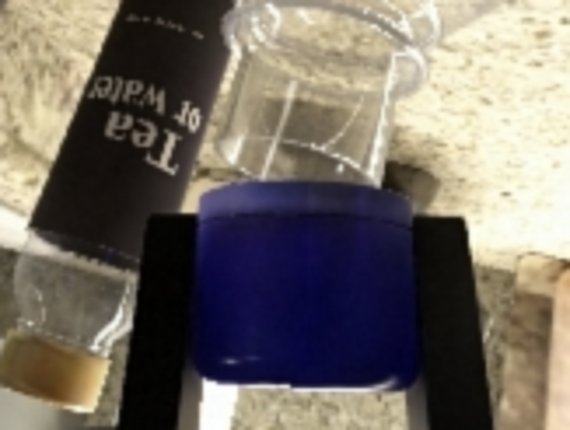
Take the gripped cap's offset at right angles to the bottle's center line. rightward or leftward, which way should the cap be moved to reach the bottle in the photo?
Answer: leftward

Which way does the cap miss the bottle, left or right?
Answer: right

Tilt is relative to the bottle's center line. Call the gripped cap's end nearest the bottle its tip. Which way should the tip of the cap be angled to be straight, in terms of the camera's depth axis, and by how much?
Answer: Away from the camera, 2.9°

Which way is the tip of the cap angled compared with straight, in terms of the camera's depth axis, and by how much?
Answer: Toward the camera, 2.9°

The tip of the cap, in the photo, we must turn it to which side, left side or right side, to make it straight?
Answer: right

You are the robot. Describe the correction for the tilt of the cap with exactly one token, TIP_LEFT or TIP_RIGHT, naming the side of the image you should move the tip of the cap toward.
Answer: TIP_RIGHT
